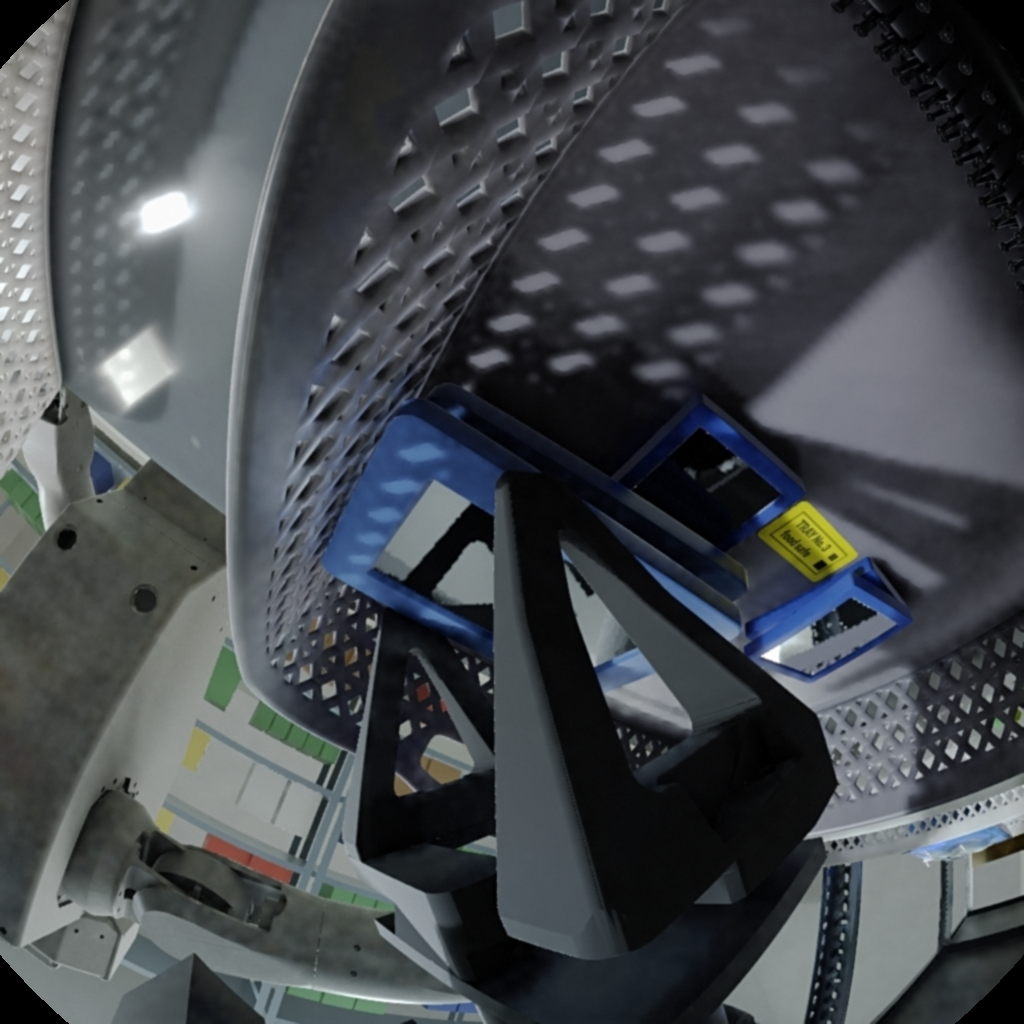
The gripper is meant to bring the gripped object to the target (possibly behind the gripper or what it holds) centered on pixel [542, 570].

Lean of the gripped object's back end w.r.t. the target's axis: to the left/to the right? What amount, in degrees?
1.1° right
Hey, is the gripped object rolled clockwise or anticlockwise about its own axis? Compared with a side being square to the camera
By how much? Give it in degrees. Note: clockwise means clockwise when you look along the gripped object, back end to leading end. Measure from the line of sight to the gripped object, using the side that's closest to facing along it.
25.7° clockwise
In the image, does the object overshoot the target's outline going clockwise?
Yes.
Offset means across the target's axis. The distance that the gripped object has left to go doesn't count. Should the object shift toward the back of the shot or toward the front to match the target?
Toward the back
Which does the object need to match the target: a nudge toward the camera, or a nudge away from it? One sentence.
It needs a nudge away from the camera.
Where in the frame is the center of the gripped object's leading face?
(524, 584)
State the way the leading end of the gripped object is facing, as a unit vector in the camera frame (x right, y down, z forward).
[0.21, -0.69, 0.69]
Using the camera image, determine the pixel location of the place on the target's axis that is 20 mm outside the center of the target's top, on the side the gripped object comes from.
(528, 626)
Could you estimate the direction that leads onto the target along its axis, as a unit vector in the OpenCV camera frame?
[0.23, -0.69, 0.69]
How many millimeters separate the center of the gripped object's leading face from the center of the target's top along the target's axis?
9 mm
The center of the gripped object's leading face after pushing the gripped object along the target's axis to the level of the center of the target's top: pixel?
(531, 559)
